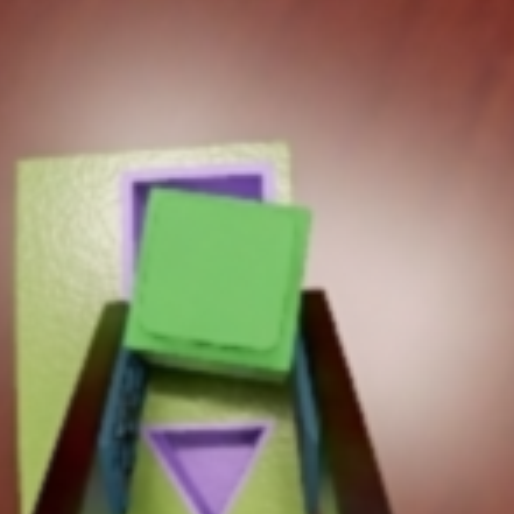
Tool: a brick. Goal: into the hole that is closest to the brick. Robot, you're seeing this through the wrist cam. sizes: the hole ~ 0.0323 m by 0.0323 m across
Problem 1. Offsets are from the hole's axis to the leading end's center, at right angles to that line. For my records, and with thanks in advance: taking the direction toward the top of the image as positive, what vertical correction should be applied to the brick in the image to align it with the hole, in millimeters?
+16.6 mm
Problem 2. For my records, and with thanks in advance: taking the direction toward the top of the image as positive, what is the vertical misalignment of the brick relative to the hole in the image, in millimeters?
-16.6 mm
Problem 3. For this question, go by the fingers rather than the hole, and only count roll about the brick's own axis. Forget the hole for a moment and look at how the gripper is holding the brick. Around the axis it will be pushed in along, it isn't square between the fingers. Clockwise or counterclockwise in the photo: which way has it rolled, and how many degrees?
clockwise, 12 degrees
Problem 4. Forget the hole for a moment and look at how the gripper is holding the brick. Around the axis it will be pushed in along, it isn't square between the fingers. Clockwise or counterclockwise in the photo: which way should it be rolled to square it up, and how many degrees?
counterclockwise, 12 degrees
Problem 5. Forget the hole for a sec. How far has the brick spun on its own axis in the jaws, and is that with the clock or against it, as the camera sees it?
12 degrees with the clock
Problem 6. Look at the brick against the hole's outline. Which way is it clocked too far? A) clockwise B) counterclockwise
A
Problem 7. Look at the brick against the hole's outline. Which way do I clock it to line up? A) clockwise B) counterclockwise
B
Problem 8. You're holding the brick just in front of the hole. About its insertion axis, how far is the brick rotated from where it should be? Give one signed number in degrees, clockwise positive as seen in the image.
+11°
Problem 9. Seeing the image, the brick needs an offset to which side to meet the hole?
The left
